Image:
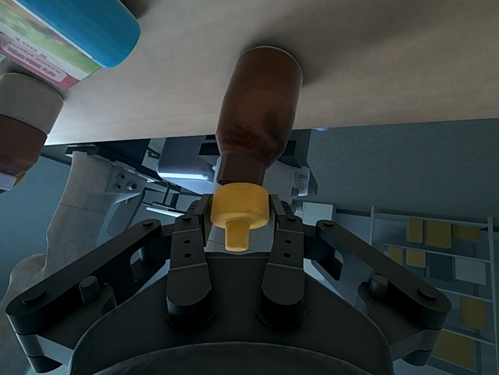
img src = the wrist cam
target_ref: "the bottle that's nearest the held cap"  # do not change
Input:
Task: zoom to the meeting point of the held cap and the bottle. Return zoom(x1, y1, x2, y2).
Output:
zoom(180, 160, 300, 280)
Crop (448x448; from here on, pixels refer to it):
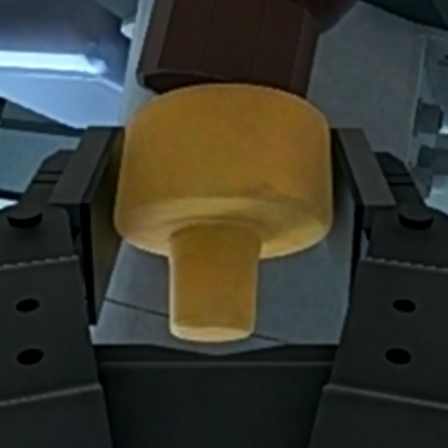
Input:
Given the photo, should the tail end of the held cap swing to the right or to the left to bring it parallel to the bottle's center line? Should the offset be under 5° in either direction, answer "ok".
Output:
left
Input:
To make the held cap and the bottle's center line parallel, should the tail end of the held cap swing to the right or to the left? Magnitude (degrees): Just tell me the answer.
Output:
left, 11.0°
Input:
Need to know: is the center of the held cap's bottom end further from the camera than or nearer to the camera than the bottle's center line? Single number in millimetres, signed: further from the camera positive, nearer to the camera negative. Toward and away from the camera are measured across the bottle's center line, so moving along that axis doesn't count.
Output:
-3
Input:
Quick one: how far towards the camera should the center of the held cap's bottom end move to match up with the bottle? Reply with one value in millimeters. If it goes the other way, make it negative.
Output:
-3
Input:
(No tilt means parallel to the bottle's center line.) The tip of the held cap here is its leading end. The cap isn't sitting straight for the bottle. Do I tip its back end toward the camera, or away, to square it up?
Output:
Away
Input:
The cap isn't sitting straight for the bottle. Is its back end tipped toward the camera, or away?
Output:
Toward
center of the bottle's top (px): (218, 98)
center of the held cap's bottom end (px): (228, 128)
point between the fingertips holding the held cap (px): (225, 182)
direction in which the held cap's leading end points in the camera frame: [-0.01, -0.89, 0.45]
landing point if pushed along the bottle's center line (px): (234, 99)
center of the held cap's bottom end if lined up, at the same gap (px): (211, 127)
